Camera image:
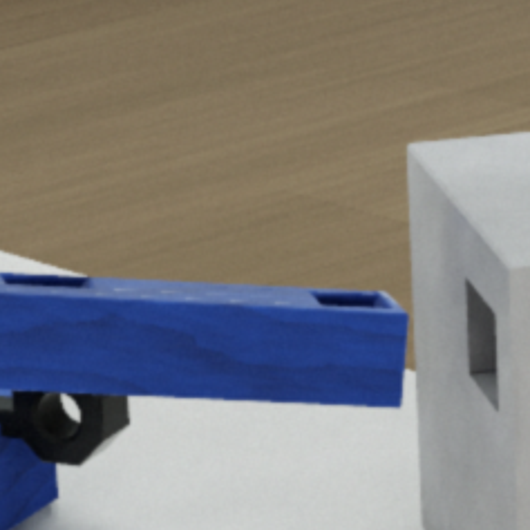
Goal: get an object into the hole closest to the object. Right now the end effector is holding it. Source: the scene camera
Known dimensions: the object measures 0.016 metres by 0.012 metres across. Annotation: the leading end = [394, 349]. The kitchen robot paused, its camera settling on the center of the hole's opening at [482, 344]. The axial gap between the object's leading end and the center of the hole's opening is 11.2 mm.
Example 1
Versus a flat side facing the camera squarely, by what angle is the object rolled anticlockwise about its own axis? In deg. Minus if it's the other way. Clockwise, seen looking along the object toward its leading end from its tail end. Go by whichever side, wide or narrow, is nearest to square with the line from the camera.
-10
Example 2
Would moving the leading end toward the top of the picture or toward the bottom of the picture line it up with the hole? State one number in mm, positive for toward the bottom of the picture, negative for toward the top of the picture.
0.5
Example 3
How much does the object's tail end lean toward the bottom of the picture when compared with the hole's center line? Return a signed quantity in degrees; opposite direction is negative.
-8
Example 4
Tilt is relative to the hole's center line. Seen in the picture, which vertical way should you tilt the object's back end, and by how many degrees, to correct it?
Down, 8°
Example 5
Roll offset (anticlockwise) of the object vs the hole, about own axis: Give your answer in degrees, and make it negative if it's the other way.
6
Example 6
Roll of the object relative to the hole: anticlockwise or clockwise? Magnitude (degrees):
6° anticlockwise
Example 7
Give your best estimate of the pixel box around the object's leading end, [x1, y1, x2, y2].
[379, 291, 409, 408]
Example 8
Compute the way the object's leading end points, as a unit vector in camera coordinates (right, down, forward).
[0.99, 0.05, 0.14]
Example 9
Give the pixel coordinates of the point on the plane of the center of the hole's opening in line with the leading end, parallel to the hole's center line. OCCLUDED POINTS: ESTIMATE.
[481, 340]
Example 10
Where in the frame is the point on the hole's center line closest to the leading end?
[395, 353]
